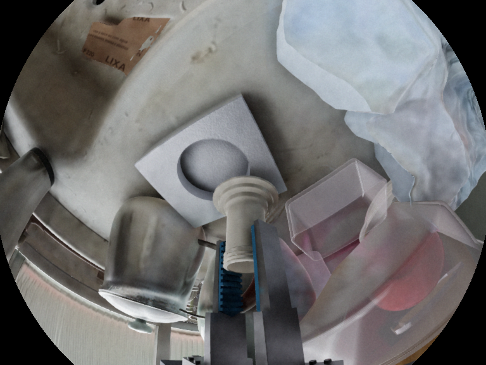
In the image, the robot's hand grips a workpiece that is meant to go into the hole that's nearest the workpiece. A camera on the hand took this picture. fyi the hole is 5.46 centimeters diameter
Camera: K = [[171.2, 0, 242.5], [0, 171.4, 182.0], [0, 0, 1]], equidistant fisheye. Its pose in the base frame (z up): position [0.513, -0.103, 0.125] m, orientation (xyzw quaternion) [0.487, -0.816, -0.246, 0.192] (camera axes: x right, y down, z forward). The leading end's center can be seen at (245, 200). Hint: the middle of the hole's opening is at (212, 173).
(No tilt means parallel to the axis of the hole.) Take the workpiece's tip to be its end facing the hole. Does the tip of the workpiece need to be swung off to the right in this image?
No.

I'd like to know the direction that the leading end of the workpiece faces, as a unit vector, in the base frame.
[0.08, -0.12, -0.99]

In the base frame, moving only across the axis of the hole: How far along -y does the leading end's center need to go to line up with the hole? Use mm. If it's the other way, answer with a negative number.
-11.6

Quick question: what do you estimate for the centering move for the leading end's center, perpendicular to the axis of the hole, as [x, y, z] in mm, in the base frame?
[29.6, 11.6, 0.0]

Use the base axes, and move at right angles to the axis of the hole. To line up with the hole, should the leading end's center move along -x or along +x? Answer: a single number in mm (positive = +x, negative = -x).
29.6

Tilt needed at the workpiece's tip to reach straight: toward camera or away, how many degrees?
Away, 7°

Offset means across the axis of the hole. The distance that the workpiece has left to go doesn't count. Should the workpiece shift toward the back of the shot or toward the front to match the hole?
Toward the front

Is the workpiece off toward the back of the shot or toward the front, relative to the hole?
Toward the back

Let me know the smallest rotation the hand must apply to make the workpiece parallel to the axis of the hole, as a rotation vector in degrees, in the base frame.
[7, 5, 0]

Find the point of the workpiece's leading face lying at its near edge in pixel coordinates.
(247, 175)

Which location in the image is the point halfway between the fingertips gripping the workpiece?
(244, 236)

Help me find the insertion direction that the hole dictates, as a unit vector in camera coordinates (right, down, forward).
[-0.07, -0.59, 0.80]

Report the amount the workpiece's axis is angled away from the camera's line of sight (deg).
49°

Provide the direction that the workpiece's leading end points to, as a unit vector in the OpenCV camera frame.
[-0.01, -0.69, 0.73]

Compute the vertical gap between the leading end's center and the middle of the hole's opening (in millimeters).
7.5 mm

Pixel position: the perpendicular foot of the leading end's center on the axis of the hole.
(212, 179)

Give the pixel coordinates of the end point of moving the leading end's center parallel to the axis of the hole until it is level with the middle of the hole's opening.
(244, 193)

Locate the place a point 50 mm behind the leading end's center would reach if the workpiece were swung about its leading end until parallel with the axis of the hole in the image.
(253, 257)
